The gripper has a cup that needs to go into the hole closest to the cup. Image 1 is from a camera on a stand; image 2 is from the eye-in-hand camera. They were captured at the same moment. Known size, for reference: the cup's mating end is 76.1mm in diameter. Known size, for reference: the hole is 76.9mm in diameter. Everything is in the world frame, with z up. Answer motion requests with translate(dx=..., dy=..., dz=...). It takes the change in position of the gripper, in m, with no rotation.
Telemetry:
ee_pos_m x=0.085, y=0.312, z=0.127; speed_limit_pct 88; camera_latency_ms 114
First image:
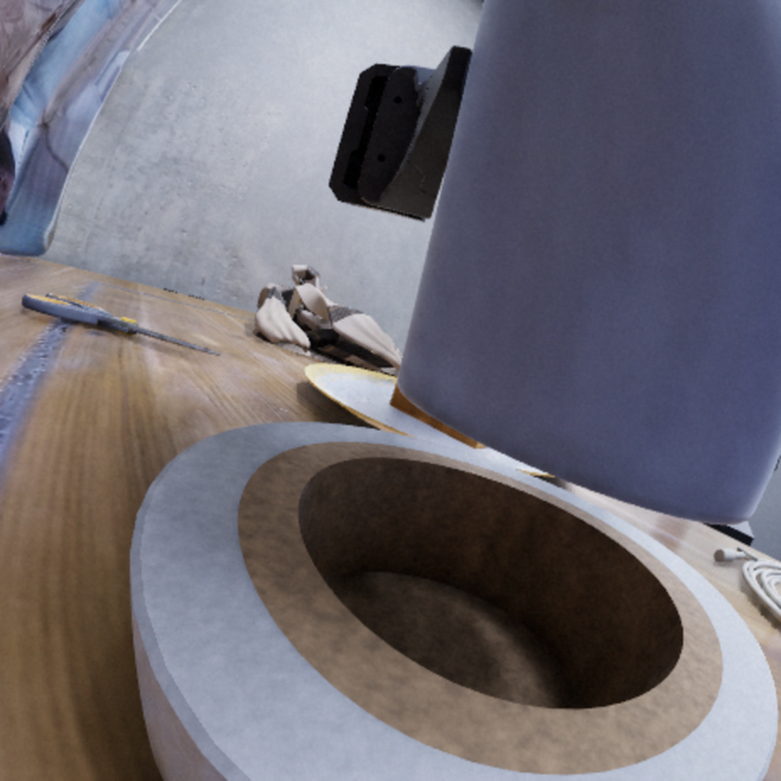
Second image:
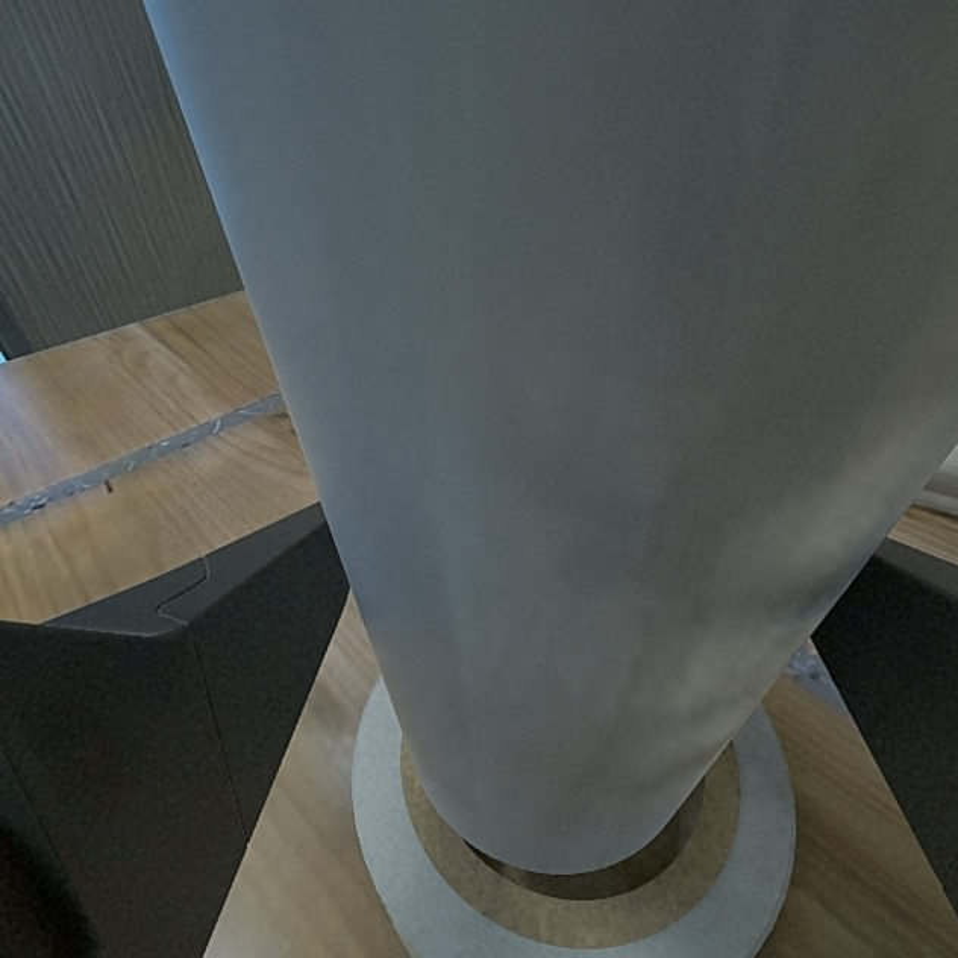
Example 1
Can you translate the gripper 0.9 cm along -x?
translate(dx=-0.009, dy=0.000, dz=0.000)
